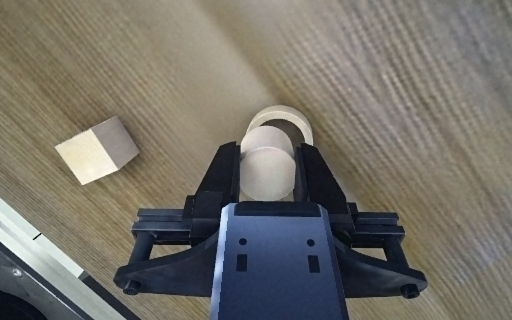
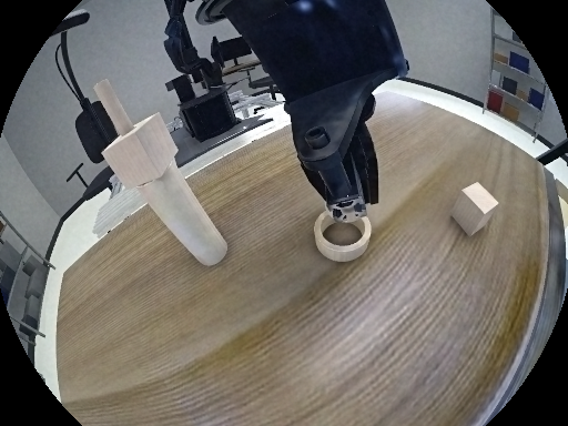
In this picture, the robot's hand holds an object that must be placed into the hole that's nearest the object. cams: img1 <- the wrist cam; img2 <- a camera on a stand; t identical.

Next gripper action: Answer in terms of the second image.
Tilt the object's back end 7° away from the viewer, pivoting on its leading end. Shift the object 2 mm to the left and 6 mm toward the viewer. Then push it straight in.
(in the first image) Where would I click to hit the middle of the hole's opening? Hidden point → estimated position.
(278, 144)
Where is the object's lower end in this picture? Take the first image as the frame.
(266, 150)
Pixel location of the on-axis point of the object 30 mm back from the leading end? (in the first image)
(267, 175)
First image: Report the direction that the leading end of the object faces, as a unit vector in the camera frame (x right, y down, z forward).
[0.01, -0.41, 0.91]
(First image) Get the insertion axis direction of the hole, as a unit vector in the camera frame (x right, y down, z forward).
[0.13, -0.40, 0.91]
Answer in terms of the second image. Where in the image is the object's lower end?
(346, 204)
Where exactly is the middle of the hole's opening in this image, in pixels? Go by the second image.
(342, 226)
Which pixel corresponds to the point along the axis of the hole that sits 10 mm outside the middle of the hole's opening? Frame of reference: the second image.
(343, 217)
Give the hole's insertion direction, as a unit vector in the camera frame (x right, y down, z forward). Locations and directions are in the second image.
[0.20, 0.67, 0.72]
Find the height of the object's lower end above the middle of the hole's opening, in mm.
16 mm
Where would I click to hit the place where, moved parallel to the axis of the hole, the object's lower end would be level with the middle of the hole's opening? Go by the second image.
(345, 220)
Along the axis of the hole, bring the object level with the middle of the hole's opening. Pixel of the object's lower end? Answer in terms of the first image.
(268, 140)
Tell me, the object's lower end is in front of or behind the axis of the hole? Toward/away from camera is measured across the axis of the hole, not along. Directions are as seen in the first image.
in front
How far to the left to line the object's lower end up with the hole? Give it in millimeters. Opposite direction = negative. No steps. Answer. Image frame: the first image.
-6
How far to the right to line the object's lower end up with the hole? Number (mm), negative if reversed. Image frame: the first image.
6
